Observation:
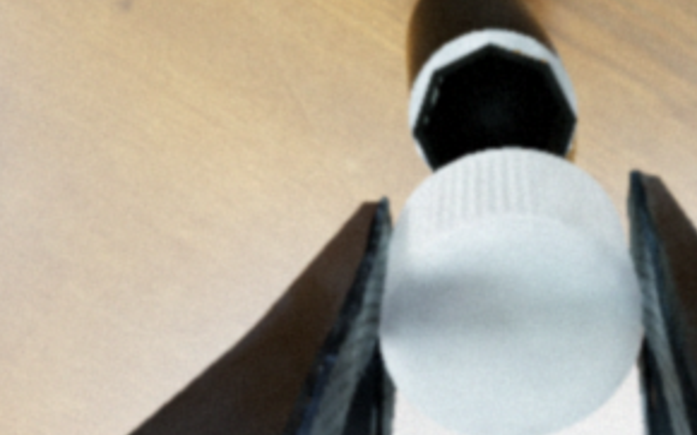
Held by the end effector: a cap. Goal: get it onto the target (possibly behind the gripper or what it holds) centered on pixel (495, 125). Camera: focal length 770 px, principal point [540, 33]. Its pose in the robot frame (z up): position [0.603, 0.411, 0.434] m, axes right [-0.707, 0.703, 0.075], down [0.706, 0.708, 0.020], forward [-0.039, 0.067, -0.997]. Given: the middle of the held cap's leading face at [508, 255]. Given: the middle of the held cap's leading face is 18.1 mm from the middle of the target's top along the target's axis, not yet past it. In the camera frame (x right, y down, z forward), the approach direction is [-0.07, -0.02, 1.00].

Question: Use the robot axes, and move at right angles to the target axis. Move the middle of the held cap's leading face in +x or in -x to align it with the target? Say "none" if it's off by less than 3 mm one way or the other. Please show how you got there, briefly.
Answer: Move right ≈ -1.3 mm, along [-0.71, 0.71, 0.00]
Move down in the image ≈ -14.5 mm, along [0.71, 0.71, 0.00]
x: -1.3 × -0.71 + -14.5 × 0.71 = -9.4 mm
=> -x

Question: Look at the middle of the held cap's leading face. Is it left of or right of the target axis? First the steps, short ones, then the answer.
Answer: Leading end at [508, 255], target at [495, 125]
Gap along the axis ≈ 18.1 mm
Pushed straight on, it lands at [504, 219]
Its miss has a component of 8.5 px right
Scale that way ≈ 6.52 px/mm
Offset = 8.5 / 6.52 = 1.3 mm
=> Right

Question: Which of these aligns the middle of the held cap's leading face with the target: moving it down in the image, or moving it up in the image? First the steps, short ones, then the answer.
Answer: Leading end at [508, 255], target at [495, 125]
Gap along the axis ≈ 18.1 mm
Pushed straight on, it lands at [504, 219]
Its miss has a component of 93.8 px down in the image
Scale that way ≈ 6.49 px/mm
Offset = 93.8 / 6.49 = 14.5 mm
=> Up

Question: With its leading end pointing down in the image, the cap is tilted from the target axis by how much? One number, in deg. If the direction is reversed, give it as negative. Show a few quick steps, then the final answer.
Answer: Leading end at [508, 255]
10 mm back along its center line: [511, 302]
If it were straight, that would be at [511, 281]
The difference has a component of 21.1 px down in the image
At about 8.44 px/mm, that's 21.1 / 8.44 = 2.5 mm
Its tail end leans asin(2.5 / 10) = 14° that way, so its leading end points up in the image
=> -14

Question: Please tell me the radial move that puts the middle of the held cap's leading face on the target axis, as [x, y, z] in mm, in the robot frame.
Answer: [-9.3, -11.2, 0.0]

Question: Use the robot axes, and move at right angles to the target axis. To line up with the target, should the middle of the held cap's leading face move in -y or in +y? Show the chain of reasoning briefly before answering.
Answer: Move right ≈ -1.3 mm, along [-0.71, 0.71, 0.00]
Move down in the image ≈ -14.5 mm, along [0.71, 0.71, 0.00]
y: -1.3 × 0.71 + -14.5 × 0.71 = -11.2 mm
=> -y

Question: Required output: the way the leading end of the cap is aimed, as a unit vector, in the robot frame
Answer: [-0.17, -0.18, -0.97]

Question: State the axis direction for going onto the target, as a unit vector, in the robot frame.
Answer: [0.00, 0.00, -1.00]

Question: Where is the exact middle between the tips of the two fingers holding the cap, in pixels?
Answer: [511, 235]

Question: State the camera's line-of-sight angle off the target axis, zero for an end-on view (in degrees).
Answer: 8

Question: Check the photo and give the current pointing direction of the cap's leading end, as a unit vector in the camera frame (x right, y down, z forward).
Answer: [-0.08, -0.27, 0.96]

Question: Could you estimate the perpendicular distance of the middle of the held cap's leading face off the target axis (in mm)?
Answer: 14.5
